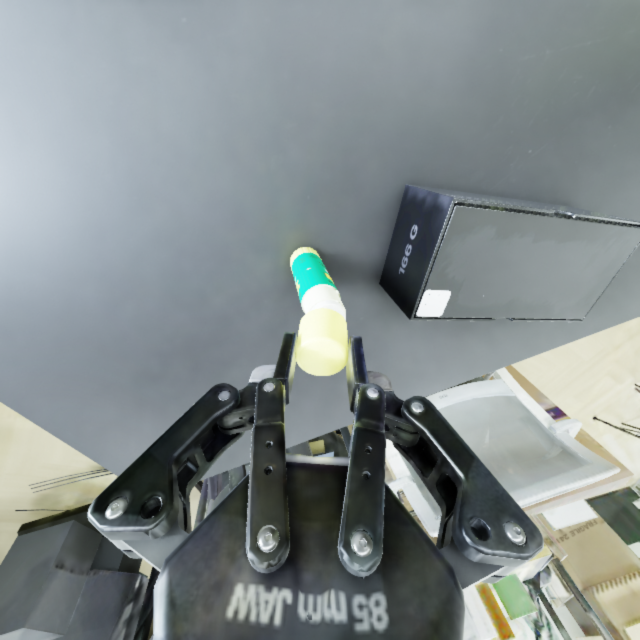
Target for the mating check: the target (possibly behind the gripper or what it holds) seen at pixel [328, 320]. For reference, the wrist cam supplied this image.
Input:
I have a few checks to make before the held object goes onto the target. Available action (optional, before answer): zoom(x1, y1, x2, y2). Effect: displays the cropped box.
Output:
zoom(270, 290, 370, 390)
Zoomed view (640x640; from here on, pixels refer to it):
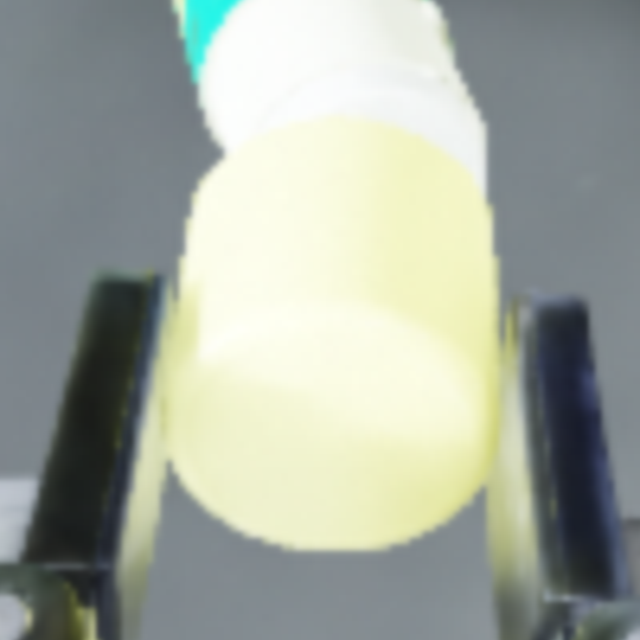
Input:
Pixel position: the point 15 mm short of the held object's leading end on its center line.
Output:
(335, 337)
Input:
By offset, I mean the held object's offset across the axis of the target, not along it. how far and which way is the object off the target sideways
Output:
5 mm left
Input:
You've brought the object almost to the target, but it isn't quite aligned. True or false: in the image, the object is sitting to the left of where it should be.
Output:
True
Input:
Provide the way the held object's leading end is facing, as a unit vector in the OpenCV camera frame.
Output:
[0.04, -0.60, 0.80]
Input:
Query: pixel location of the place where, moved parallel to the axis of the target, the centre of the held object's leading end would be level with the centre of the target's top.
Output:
(331, 212)
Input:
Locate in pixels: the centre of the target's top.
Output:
(374, 194)
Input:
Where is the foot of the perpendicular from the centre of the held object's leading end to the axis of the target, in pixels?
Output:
(385, 221)
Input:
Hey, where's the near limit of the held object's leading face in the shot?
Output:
(294, 119)
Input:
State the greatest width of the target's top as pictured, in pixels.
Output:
240
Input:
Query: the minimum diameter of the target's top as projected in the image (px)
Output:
195
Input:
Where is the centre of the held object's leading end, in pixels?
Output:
(341, 239)
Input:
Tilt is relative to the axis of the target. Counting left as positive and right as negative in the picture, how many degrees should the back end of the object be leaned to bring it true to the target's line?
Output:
-14°
